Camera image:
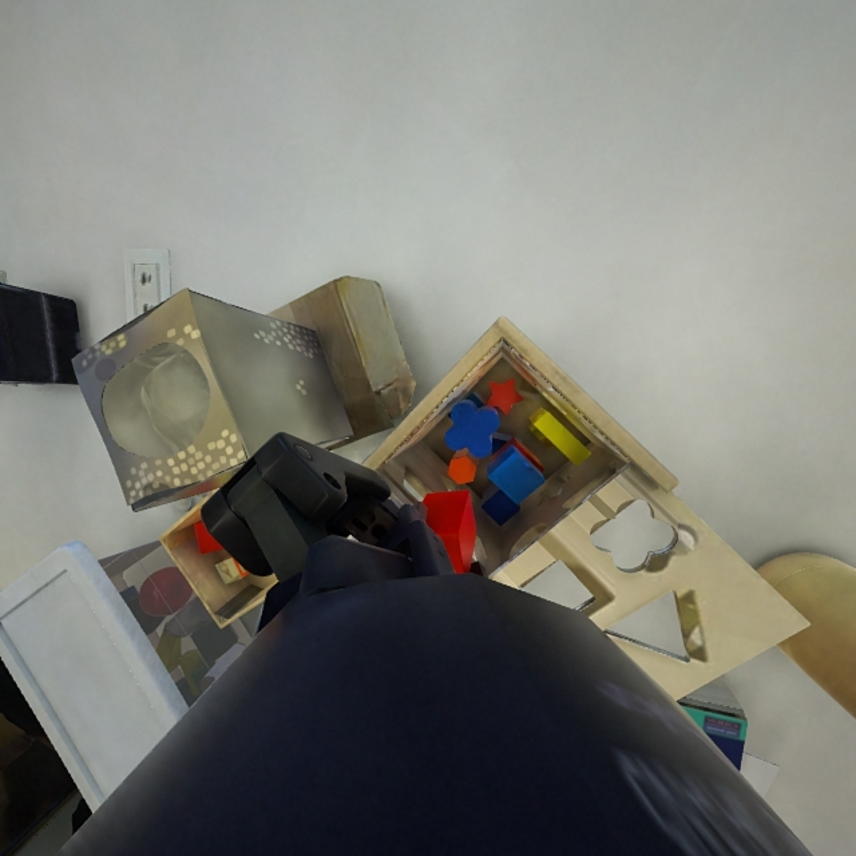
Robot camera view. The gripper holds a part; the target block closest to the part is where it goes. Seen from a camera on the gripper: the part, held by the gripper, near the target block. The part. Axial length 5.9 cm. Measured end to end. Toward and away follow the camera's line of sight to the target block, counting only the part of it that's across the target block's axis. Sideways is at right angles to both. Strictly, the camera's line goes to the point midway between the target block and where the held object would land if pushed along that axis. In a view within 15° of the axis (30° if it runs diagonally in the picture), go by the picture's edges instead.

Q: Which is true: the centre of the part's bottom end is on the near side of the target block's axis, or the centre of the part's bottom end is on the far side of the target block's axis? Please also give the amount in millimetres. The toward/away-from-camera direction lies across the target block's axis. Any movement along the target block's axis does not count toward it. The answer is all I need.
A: Far side, 5.9 mm
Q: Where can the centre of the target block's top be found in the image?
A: (462, 470)
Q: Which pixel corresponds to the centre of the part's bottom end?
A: (451, 511)
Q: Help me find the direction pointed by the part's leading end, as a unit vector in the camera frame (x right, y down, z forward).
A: [0.24, -0.15, 0.96]
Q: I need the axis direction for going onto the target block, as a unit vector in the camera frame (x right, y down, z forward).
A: [0.22, -0.13, 0.97]
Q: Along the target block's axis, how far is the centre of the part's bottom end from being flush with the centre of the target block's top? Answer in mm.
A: Hard to tell from this far: about 51 to 81 mm. A closer look would help.
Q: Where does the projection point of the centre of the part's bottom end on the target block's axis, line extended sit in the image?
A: (448, 501)
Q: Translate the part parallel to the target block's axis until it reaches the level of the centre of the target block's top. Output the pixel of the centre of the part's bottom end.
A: (464, 478)
